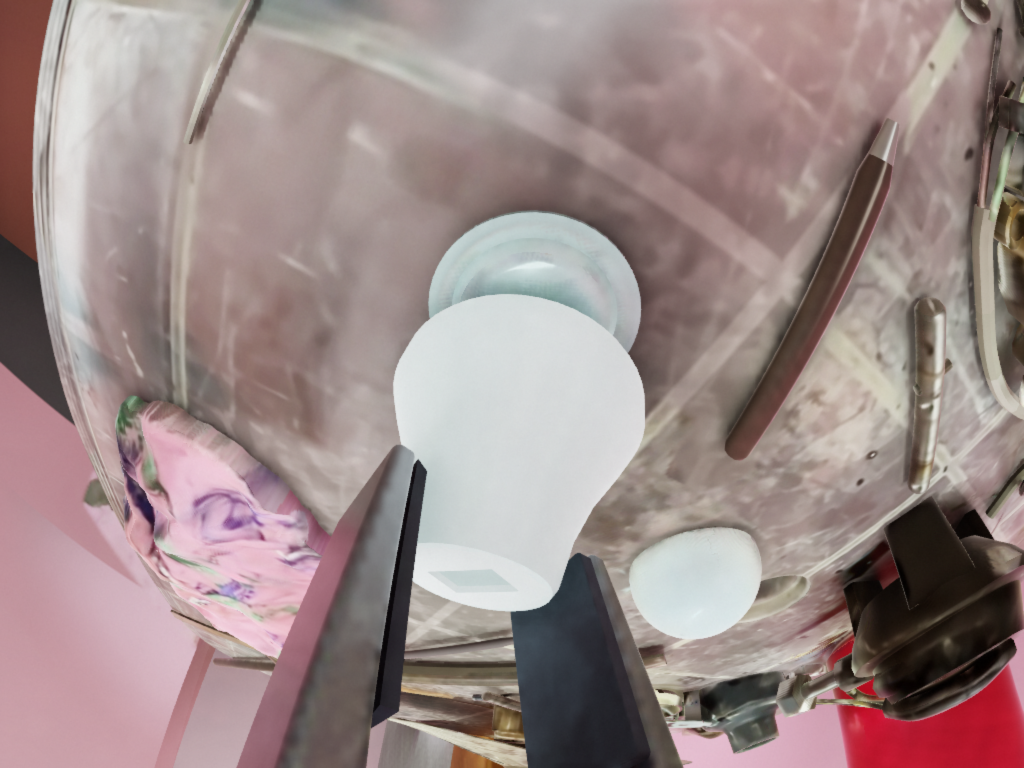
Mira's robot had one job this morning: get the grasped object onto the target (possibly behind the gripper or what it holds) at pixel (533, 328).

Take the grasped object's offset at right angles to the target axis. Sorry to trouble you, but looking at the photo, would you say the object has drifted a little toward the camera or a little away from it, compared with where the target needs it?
away
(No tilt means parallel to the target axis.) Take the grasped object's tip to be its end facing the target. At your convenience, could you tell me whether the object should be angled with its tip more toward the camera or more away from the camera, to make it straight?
Away
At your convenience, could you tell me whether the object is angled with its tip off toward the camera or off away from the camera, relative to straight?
Toward
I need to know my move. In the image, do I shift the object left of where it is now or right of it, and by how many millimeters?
Right of it, 1 mm
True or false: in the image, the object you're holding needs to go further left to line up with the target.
False
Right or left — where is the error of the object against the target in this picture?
Left
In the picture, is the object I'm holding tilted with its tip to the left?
No
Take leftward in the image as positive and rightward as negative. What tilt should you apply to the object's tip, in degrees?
6.1°
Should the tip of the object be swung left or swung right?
It should be swung left.
